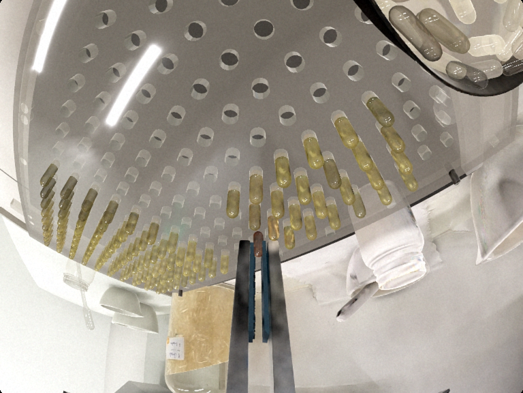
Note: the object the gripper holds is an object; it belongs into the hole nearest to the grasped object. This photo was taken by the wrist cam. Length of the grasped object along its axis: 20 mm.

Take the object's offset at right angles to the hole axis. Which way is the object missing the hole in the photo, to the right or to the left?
It's missing it to the right.

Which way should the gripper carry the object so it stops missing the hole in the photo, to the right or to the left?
It should carry it to the left.

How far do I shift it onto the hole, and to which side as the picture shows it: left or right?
2.6 mm to the left

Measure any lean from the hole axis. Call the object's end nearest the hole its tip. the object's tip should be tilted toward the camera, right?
yes

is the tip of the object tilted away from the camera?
yes
